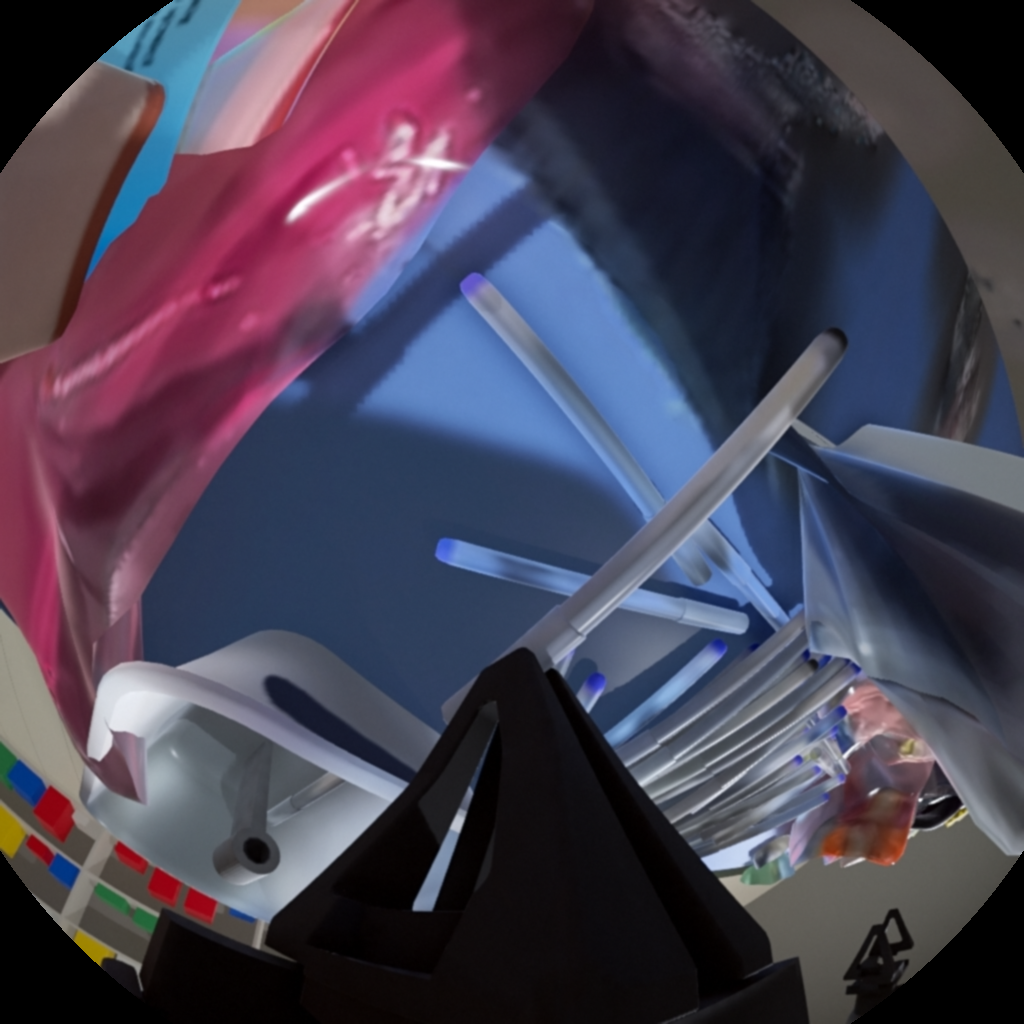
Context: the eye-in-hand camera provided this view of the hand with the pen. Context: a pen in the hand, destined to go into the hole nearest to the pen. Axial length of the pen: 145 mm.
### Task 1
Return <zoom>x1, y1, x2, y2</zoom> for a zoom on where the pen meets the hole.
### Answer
<zoom>230, 500, 690, 960</zoom>
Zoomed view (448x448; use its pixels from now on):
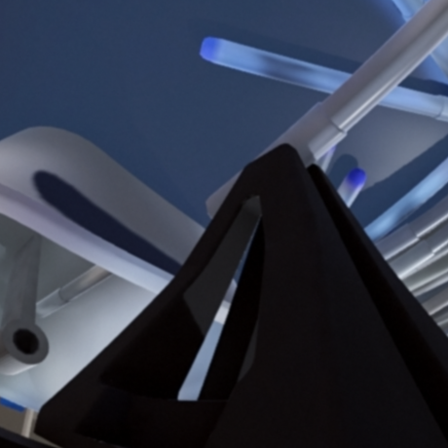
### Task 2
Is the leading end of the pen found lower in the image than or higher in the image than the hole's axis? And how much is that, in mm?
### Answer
4.5 mm higher
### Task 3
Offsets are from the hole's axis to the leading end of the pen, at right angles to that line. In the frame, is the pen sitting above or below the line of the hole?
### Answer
Above
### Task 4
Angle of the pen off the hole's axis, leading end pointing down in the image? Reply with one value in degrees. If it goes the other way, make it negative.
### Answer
0
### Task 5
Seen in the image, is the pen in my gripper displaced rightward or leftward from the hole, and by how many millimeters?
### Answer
Rightward, 2.2 mm
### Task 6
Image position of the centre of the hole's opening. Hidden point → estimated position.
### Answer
[26, 341]
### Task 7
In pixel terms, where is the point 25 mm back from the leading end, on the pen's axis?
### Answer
[282, 161]
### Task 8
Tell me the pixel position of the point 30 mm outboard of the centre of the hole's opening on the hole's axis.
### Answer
[51, 326]
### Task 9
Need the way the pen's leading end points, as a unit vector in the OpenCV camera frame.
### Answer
[-0.70, 0.70, 0.14]
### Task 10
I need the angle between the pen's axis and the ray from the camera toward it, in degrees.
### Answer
57
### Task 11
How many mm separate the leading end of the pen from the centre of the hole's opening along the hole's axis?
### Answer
129.1 mm
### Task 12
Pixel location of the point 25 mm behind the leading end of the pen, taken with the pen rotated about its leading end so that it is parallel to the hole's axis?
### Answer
[282, 162]
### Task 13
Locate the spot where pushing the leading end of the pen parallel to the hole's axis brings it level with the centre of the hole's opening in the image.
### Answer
[34, 337]
